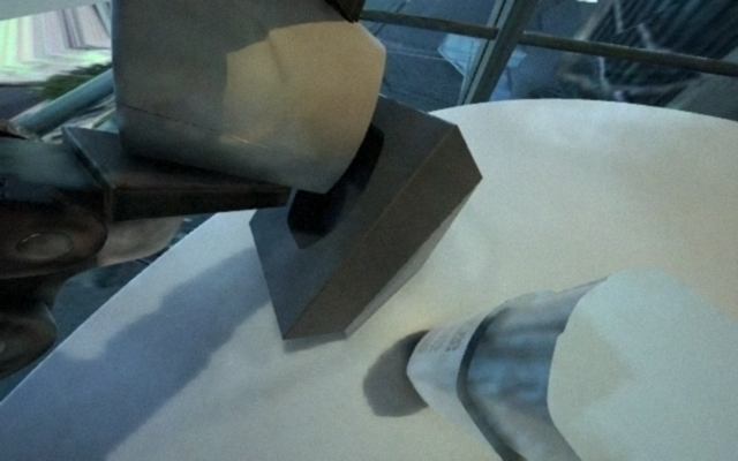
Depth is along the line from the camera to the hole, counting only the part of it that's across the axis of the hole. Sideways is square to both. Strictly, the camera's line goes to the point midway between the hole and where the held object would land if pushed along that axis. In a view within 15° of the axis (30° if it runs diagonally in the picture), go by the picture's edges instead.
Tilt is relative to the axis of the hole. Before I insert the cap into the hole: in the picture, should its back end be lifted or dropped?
Lifted
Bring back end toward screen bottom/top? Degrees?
Toward screen top, 13°
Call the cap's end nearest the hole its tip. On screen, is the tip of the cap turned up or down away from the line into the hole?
up
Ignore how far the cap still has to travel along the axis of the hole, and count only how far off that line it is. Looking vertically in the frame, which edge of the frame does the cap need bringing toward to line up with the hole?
The bottom edge
